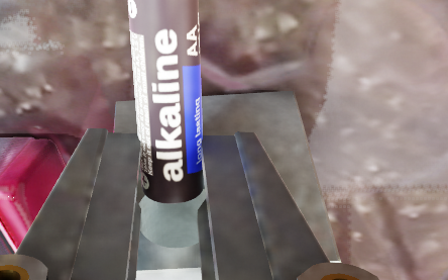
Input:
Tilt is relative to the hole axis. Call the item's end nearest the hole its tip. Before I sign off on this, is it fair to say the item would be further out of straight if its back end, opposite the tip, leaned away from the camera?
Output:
Yes
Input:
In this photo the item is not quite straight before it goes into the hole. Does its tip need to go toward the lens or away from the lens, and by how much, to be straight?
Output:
Away from the lens, 18.2°
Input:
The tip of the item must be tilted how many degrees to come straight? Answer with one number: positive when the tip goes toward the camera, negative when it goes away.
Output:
-18.2°
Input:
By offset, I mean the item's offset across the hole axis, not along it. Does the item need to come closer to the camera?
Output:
No.
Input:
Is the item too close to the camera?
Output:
Yes.
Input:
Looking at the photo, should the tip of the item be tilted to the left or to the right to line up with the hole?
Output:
To the right.
